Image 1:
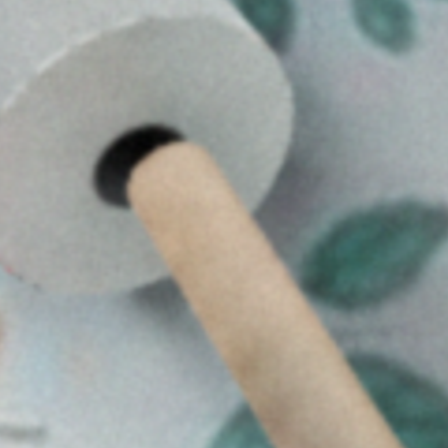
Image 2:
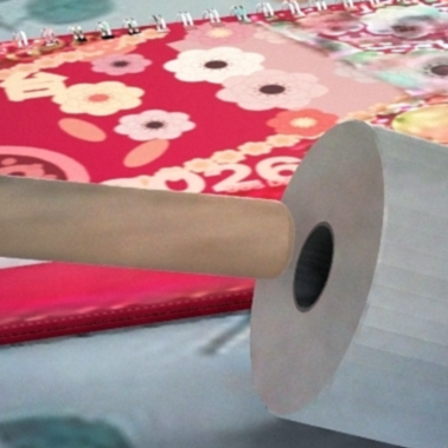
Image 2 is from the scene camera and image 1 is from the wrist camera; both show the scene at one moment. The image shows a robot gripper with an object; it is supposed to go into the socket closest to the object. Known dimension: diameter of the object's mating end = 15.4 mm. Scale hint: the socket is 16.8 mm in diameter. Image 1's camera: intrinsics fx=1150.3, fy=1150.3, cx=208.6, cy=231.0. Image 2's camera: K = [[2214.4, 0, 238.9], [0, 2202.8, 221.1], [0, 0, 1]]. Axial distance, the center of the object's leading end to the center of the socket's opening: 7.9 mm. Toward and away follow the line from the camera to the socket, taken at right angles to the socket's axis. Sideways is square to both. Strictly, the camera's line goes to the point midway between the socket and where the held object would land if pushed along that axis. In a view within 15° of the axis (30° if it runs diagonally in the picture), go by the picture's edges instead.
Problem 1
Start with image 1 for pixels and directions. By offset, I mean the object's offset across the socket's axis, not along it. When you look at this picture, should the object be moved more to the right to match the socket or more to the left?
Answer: left
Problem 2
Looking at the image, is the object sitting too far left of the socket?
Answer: No
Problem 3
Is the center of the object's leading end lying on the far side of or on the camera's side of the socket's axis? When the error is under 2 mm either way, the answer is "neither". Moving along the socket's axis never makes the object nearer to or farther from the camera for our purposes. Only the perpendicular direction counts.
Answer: camera's side
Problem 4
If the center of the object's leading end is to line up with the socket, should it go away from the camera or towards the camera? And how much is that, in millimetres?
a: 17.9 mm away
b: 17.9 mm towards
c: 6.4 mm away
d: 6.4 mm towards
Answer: c
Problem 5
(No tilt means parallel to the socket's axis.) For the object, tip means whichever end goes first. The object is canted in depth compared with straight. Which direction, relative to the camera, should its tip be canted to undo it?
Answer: Away from the camera
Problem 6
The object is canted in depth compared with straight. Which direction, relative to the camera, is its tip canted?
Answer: Toward the camera
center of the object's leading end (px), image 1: x=159, y=161
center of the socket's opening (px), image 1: x=141, y=167
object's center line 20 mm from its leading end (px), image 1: x=216, y=252
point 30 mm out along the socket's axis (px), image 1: x=214, y=279
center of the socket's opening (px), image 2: x=313, y=266
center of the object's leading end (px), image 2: x=293, y=241
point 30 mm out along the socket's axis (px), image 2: x=172, y=229
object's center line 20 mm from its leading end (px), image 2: x=190, y=232
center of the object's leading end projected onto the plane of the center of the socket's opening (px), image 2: x=329, y=251
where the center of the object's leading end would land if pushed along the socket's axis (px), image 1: x=141, y=134
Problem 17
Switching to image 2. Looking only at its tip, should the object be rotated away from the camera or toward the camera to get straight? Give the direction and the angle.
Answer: Away from the camera, 8°
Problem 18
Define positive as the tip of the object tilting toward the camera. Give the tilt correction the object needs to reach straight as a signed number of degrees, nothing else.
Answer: -8
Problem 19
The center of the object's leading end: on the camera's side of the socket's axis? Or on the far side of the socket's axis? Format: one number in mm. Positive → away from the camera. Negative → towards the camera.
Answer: -6.1
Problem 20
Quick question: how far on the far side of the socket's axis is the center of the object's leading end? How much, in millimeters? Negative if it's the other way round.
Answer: -6.1
